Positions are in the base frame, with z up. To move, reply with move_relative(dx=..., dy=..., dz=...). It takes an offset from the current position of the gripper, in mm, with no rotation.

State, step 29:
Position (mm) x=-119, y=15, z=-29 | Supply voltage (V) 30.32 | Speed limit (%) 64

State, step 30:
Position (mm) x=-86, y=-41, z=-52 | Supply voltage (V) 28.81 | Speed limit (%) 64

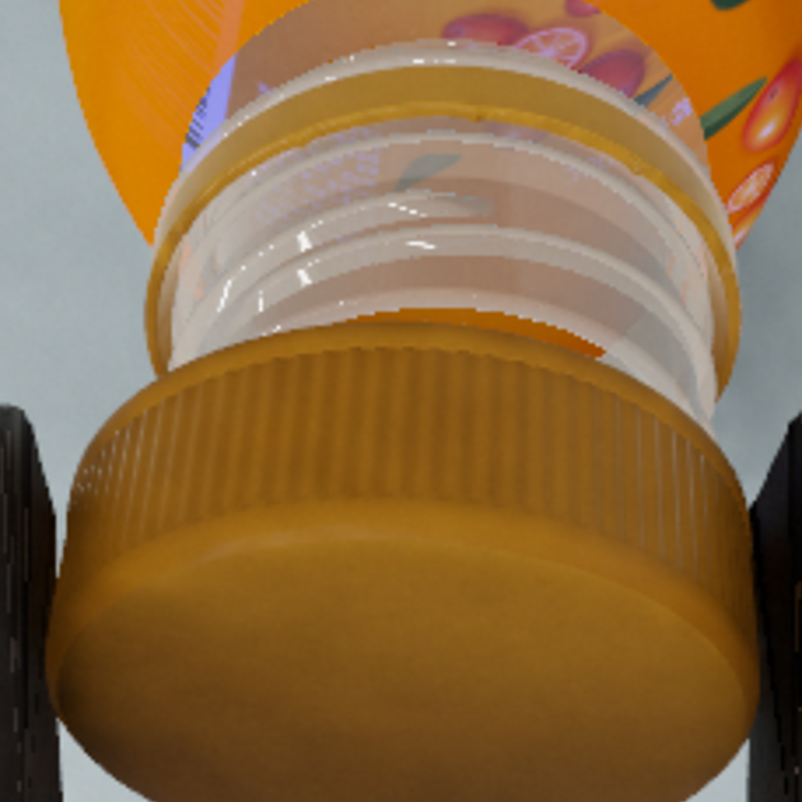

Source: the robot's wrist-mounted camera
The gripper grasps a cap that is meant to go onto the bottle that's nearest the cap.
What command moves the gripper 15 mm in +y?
move_relative(dx=0, dy=15, dz=0)
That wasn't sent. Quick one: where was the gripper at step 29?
x=-119, y=15, z=-29
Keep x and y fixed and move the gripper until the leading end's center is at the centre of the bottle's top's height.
move_relative(dx=0, dy=0, dz=-7)
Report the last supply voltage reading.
28.81 V
